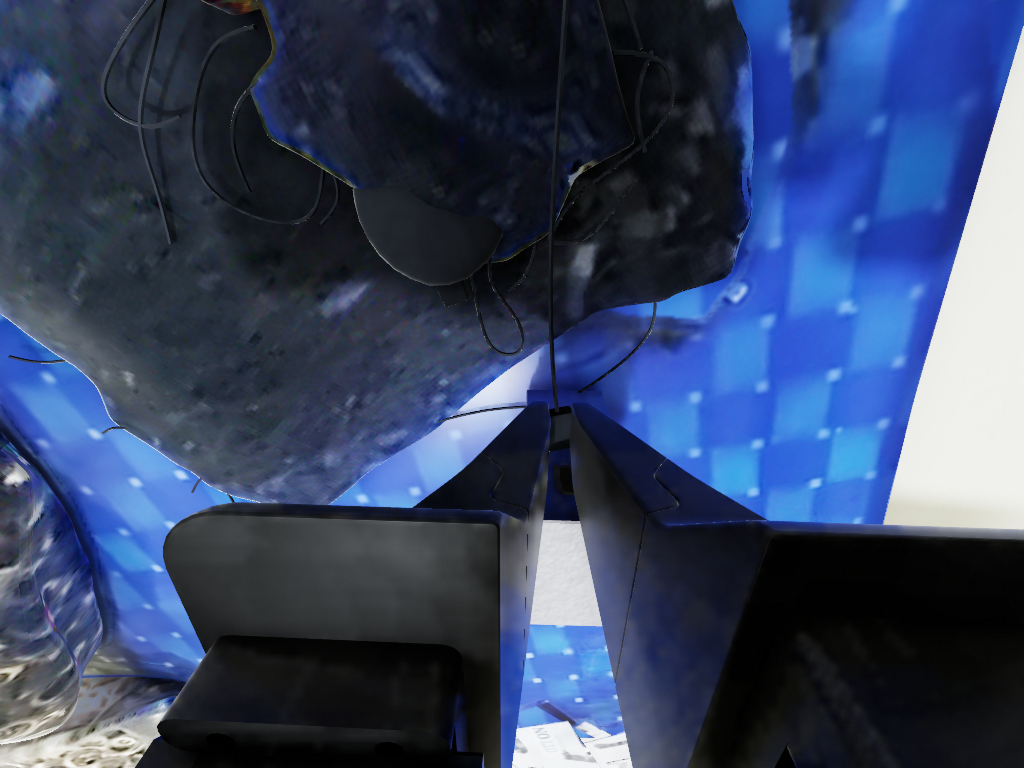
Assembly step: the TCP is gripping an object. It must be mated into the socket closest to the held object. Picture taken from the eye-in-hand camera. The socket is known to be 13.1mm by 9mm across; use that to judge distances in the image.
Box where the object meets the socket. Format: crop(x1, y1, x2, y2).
crop(450, 330, 640, 520)
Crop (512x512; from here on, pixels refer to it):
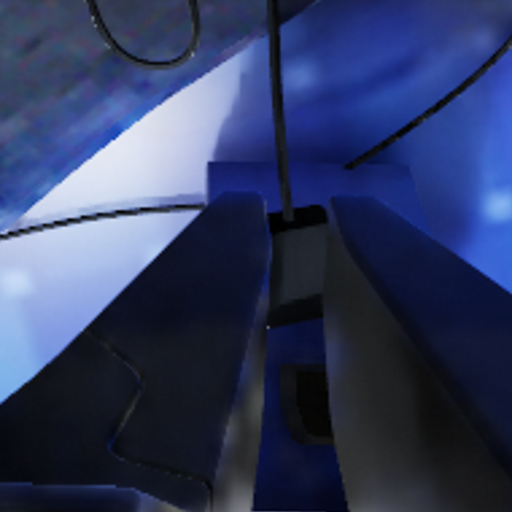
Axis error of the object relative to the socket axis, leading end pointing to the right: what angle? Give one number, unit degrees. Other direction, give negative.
0
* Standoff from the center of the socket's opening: 5.3 mm
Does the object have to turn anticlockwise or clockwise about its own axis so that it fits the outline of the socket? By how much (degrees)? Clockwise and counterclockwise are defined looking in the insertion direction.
Clockwise, 21°
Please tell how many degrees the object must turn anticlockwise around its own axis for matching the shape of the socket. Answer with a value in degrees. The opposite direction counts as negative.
-21
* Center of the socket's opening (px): [366, 404]
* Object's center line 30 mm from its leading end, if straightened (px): [314, 24]
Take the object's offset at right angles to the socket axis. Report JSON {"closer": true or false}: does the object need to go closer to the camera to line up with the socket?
{"closer": true}
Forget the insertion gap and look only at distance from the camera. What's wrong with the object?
Too far from the camera.
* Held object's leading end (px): [291, 315]
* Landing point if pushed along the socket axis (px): [288, 359]
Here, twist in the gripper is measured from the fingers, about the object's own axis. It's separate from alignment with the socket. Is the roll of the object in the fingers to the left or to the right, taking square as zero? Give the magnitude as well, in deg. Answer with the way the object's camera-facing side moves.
Right, 22°
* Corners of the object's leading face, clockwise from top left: [251, 313], [317, 299], [332, 318], [264, 333]
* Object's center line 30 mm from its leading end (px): [312, 23]
